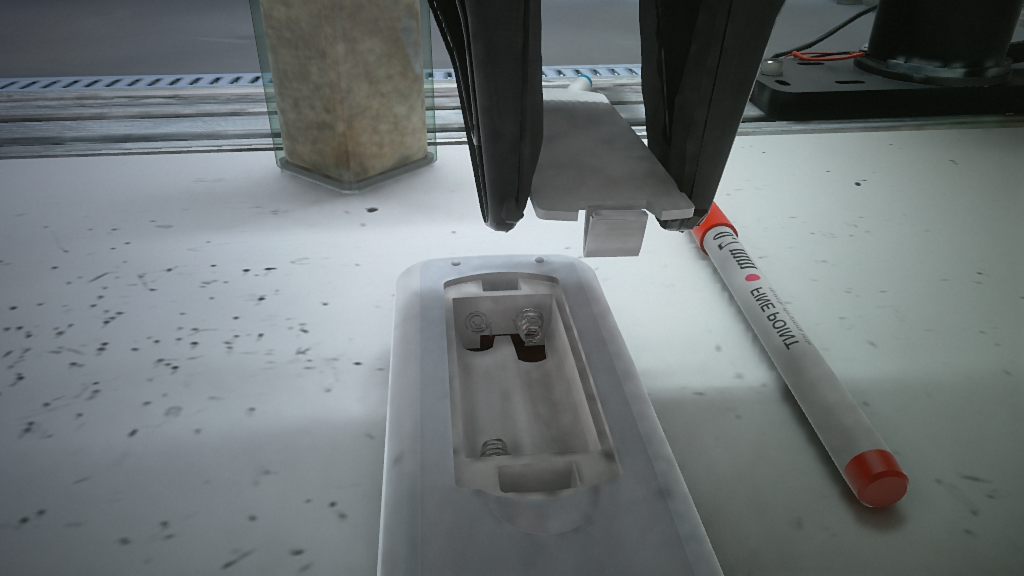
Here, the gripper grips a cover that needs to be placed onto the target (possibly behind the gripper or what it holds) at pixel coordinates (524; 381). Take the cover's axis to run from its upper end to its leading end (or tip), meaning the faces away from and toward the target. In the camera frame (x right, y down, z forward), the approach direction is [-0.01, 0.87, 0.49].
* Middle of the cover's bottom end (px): x=610, y=255
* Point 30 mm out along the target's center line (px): x=526, y=227
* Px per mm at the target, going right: 5.6
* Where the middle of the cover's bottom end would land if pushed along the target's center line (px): x=599, y=381
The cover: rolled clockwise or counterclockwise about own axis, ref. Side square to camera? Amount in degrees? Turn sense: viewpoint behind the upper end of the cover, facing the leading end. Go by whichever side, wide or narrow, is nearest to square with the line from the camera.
Counterclockwise, 19°
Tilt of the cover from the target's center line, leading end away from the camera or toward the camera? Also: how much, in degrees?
Away, 3°
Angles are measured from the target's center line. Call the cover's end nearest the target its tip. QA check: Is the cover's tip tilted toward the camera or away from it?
The tip is tilted 3° away from the camera.
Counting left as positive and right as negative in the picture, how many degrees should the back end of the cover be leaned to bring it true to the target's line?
3°
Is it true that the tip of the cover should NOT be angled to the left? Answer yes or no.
yes
